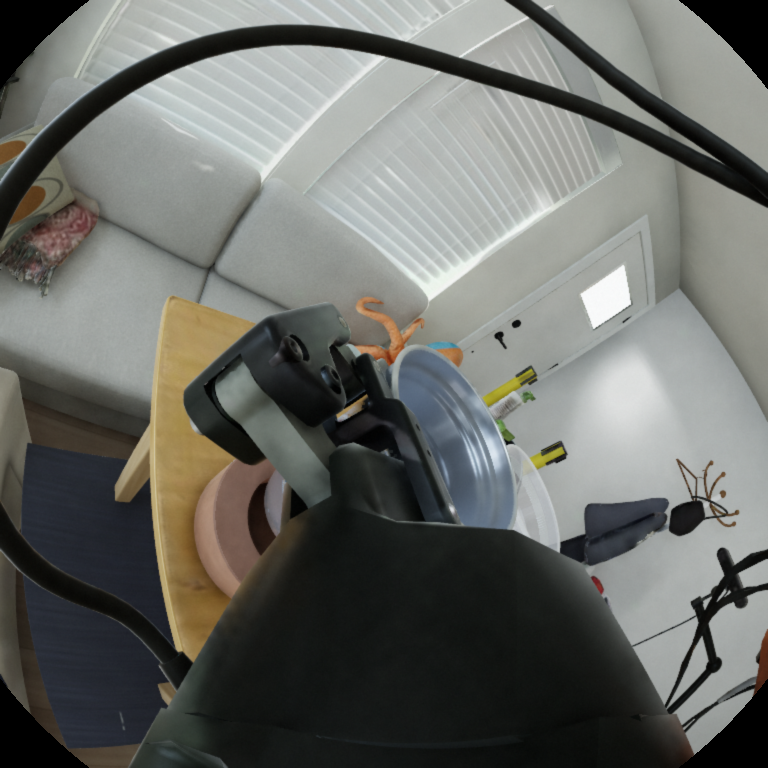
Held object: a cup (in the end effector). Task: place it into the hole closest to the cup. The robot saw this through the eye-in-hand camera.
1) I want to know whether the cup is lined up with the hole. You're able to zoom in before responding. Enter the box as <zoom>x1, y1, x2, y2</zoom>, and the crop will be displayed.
<zoom>190, 400, 530, 740</zoom>
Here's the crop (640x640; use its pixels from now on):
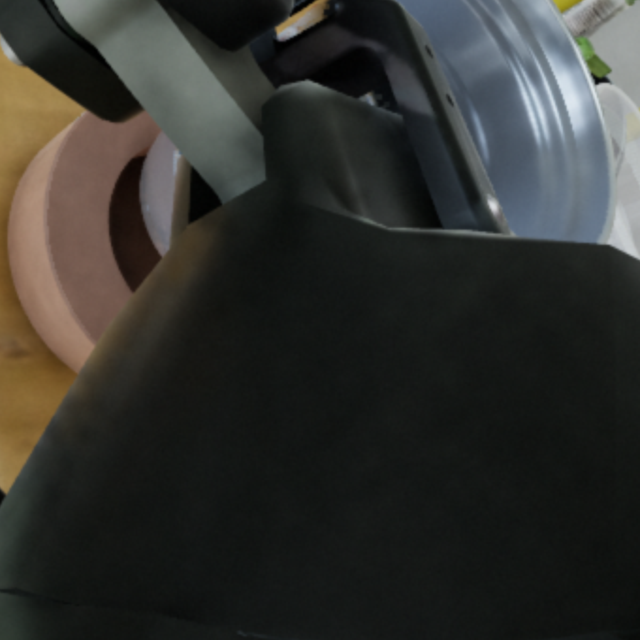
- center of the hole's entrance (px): (201, 234)
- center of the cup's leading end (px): (220, 205)
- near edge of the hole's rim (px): (118, 268)
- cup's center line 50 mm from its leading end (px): (315, 166)
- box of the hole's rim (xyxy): [108, 138, 281, 335]
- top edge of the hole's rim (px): (162, 140)
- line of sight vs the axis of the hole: 36.2 degrees
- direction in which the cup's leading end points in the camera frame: [-0.72, 0.48, 0.51]
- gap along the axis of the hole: 5 mm
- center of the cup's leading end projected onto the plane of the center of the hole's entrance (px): (212, 208)
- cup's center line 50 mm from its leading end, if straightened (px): (316, 162)
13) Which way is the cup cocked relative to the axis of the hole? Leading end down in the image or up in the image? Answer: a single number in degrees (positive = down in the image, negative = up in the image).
-1.1
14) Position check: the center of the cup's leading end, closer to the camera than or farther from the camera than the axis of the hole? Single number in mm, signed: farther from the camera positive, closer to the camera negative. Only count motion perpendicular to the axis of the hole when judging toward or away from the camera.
9
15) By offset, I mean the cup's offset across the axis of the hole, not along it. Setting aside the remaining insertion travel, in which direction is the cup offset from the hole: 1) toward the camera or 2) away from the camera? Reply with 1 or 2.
2
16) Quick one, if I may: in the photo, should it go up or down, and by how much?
Down, 7 mm
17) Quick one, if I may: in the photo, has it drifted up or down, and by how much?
Up, 7 mm
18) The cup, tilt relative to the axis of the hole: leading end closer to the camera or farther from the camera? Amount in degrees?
farther, 1.3 degrees
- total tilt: 1.7 degrees
